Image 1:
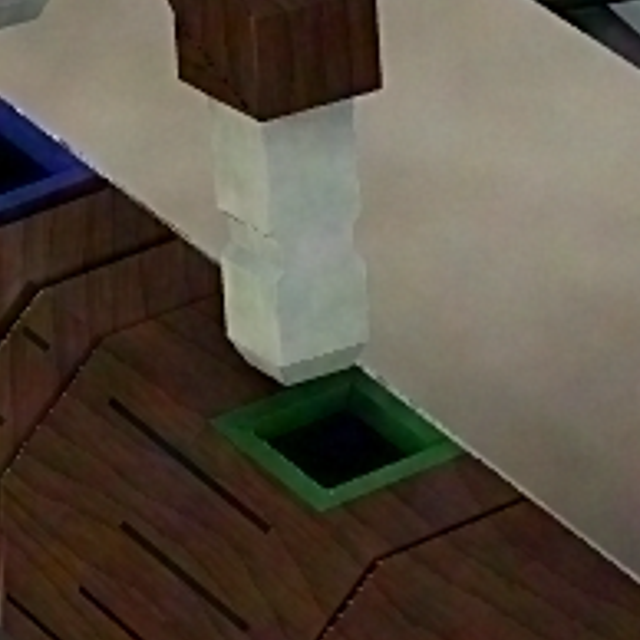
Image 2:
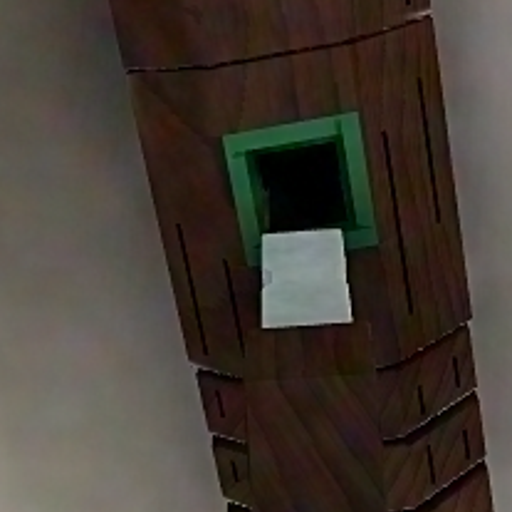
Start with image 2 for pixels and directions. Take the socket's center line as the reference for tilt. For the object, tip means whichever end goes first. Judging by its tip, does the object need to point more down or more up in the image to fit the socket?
down
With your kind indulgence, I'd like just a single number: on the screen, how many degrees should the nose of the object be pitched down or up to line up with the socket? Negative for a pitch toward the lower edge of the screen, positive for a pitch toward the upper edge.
-13°
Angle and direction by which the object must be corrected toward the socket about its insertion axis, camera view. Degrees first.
6° counterclockwise
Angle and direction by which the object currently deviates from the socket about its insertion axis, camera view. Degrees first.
6° clockwise
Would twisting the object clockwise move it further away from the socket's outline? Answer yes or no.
Yes
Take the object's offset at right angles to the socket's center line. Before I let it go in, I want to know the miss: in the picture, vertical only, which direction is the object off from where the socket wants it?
Down
